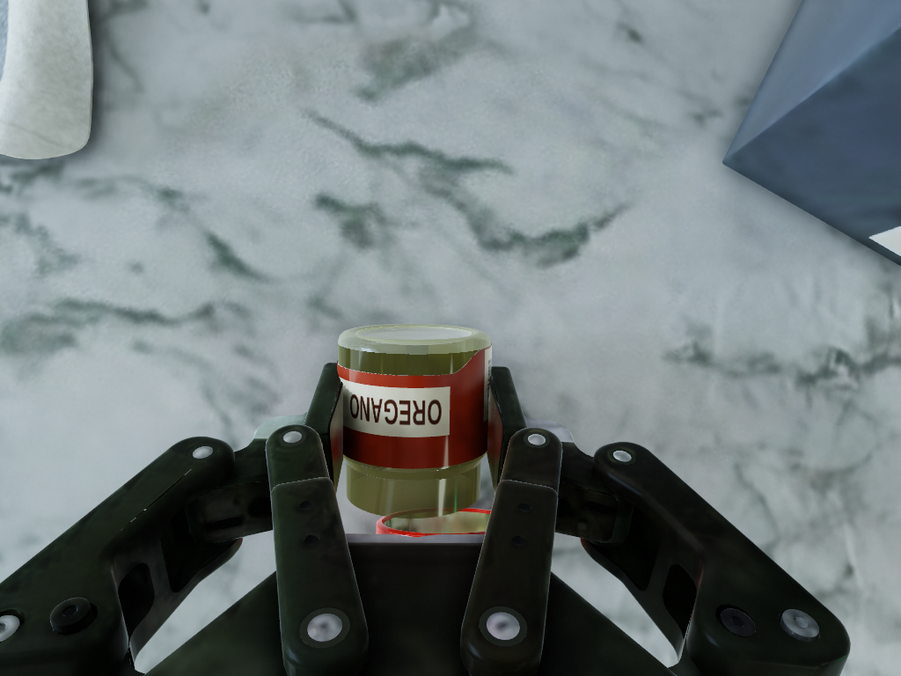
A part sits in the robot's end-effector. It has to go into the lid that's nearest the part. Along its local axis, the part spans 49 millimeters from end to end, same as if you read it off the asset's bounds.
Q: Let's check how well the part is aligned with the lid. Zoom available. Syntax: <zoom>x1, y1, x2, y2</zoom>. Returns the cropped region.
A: <zoom>280, 280, 620, 620</zoom>
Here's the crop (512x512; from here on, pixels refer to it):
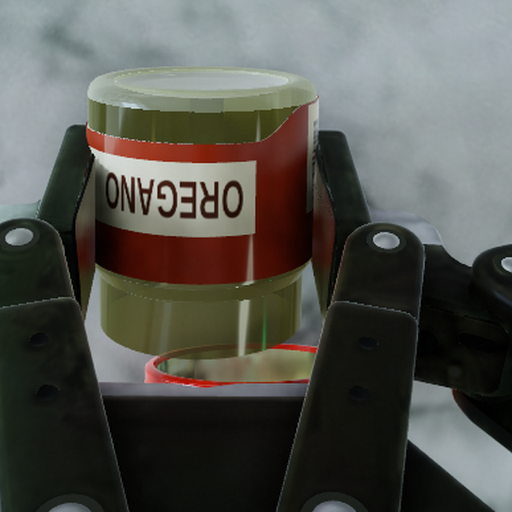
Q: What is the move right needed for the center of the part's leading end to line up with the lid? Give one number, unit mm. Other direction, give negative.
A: 10.2
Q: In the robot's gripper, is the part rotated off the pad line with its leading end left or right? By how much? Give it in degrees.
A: Right, 1°
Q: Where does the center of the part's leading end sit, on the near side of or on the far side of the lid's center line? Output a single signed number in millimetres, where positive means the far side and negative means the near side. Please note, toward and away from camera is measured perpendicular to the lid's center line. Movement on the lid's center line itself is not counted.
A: -5.3
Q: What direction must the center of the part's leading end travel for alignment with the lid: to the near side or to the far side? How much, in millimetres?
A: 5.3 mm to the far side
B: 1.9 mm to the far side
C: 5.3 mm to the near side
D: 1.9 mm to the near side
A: A
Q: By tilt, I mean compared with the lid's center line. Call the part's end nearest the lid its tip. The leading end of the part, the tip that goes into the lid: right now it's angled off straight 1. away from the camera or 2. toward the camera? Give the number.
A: 1
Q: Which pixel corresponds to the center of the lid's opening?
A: [251, 361]
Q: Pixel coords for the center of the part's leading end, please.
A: [201, 317]
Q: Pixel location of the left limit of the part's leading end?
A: [100, 317]
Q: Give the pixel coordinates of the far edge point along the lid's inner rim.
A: [249, 343]
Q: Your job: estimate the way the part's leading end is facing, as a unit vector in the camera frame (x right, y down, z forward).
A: [-0.01, 0.99, 0.14]
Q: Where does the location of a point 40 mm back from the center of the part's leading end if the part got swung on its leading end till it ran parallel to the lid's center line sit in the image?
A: [200, 117]
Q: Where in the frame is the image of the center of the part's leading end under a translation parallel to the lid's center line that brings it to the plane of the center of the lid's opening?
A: [201, 367]
